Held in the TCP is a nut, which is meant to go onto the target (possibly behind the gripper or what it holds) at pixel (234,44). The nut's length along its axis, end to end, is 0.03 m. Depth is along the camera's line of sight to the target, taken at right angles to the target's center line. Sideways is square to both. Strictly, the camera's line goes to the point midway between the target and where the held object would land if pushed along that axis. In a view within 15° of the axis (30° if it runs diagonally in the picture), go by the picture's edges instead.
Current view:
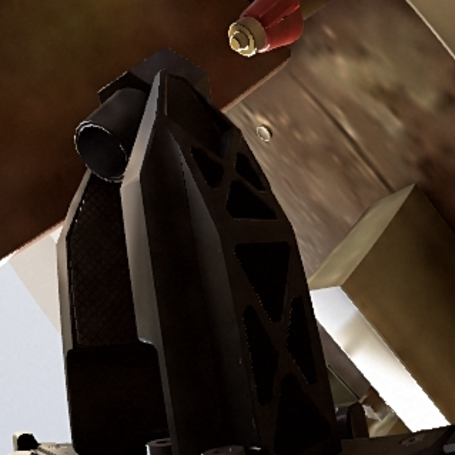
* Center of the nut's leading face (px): [173, 91]
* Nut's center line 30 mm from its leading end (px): [100, 153]
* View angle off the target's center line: 50.8 deg
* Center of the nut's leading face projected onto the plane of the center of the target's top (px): [238, 50]
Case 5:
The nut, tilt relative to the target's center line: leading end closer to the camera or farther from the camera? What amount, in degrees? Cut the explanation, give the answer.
Farther, 20.8 deg
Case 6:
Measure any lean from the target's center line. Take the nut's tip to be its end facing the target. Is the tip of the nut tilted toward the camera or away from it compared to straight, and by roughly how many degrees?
Away from the camera, 20.8°
